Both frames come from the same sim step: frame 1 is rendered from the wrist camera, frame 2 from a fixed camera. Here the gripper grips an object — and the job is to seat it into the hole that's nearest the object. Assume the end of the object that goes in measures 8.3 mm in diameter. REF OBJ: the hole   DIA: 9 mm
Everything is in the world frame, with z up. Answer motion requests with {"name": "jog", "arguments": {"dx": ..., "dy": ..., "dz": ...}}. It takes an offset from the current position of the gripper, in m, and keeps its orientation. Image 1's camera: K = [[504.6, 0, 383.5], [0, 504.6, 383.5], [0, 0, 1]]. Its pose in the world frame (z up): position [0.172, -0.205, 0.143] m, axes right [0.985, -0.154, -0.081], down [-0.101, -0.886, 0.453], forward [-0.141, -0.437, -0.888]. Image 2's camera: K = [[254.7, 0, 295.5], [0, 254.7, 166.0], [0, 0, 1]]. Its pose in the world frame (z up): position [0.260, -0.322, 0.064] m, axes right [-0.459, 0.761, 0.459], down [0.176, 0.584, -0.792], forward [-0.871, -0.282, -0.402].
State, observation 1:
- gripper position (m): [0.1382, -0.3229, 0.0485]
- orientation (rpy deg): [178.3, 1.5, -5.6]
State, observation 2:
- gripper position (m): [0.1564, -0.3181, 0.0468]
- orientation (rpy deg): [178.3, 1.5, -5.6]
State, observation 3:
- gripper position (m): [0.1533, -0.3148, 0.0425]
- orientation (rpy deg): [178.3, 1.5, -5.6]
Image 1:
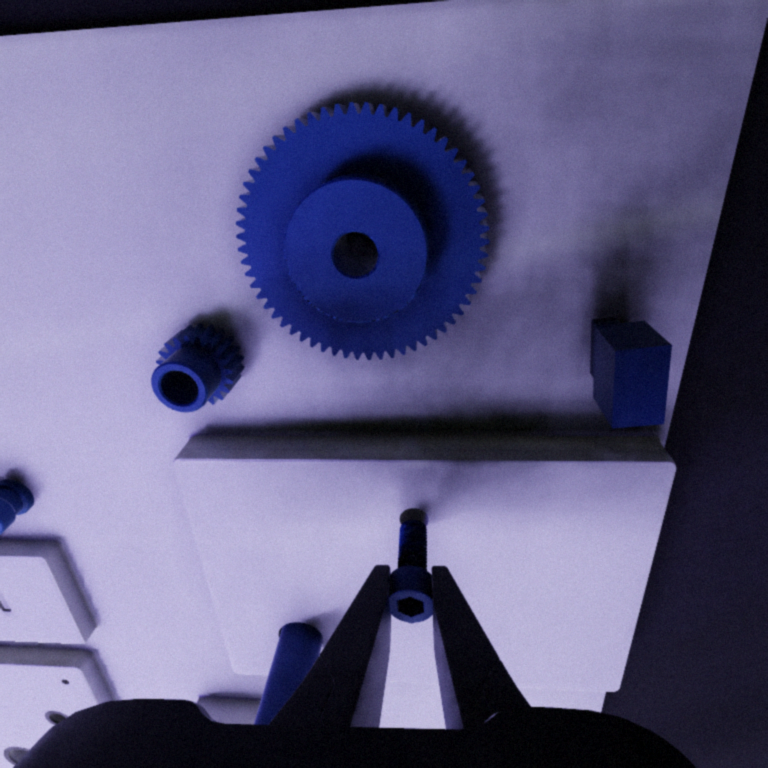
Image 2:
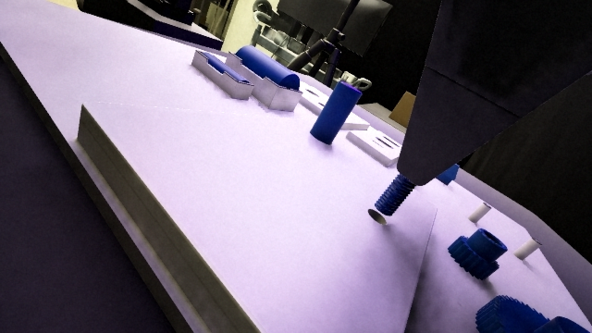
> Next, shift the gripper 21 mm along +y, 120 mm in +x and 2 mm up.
{"name": "jog", "arguments": {"dx": 0.1200, "dy": 0.0210, "dz": 0.0020}}
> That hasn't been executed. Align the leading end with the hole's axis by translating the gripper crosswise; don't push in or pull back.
{"name": "jog", "arguments": {"dx": 0.0002, "dy": 0.0000, "dz": 0.0000}}
